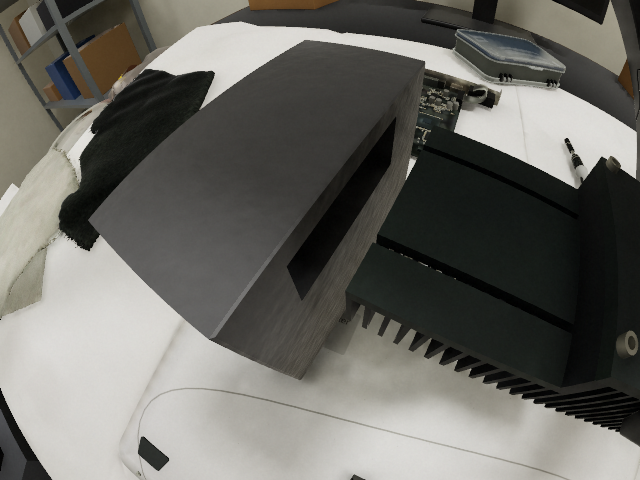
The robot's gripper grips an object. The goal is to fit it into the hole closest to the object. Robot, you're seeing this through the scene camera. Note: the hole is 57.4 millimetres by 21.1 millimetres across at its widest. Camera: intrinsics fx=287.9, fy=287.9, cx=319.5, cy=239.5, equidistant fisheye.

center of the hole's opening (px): [354, 200]
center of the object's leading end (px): [397, 212]
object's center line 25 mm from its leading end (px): [485, 251]
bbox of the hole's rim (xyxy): [286, 115, 396, 301]
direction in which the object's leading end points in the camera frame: [-0.86, -0.39, 0.34]
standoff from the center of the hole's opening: 12 mm
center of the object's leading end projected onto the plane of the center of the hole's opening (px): [354, 195]
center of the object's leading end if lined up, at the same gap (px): [395, 217]
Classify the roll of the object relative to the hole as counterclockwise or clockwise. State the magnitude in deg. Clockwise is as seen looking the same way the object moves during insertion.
0°
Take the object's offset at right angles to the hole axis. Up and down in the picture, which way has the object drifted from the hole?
Up
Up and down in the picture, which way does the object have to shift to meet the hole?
Down
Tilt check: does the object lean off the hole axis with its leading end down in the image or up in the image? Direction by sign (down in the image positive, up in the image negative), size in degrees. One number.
+1
